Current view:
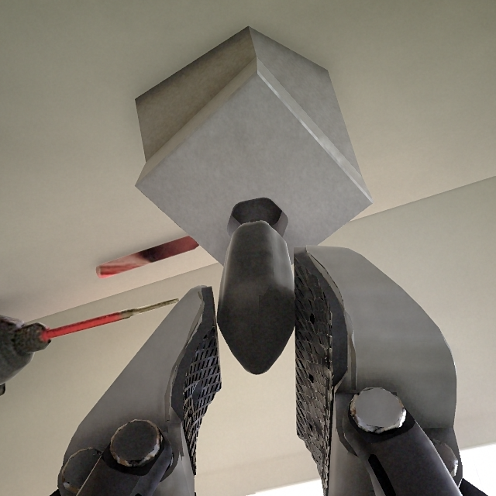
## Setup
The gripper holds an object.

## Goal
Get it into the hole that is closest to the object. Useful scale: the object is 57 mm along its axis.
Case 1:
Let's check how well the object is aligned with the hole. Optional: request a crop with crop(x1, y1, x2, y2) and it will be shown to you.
crop(130, 150, 380, 400)
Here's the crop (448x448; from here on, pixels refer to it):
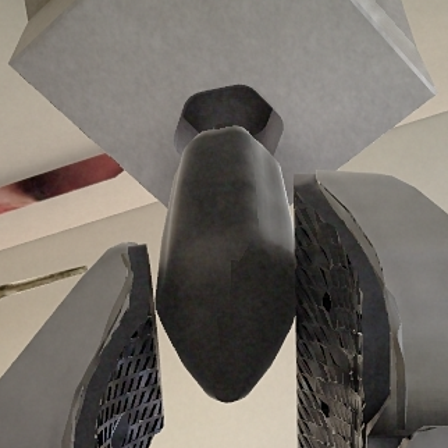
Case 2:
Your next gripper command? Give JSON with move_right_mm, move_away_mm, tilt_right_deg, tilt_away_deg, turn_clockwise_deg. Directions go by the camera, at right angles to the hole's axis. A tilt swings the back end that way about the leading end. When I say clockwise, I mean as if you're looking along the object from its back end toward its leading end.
{"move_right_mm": 0.3, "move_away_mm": 3.0, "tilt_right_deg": 0, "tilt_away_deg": -5, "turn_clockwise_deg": 0}
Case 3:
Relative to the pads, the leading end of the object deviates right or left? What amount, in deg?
1° right
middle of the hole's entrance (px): (228, 134)
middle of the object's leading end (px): (226, 135)
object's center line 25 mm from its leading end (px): (227, 227)
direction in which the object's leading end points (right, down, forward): [0.01, -0.57, 0.83]
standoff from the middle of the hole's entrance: 0.0066 m
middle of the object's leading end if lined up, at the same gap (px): (228, 151)
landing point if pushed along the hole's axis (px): (226, 118)
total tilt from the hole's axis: 5°
